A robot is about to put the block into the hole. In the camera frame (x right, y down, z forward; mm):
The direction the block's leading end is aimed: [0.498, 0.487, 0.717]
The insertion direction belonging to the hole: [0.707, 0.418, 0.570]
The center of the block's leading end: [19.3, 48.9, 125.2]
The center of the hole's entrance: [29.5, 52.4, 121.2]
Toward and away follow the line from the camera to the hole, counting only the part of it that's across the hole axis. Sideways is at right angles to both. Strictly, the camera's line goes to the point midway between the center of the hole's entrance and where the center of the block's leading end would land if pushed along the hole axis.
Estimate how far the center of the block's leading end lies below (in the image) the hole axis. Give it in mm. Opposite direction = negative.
-1.5
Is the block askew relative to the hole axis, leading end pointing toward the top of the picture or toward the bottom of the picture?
Down
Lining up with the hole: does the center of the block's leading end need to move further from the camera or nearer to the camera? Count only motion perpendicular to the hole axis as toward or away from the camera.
Nearer
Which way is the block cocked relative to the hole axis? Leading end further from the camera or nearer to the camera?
Further
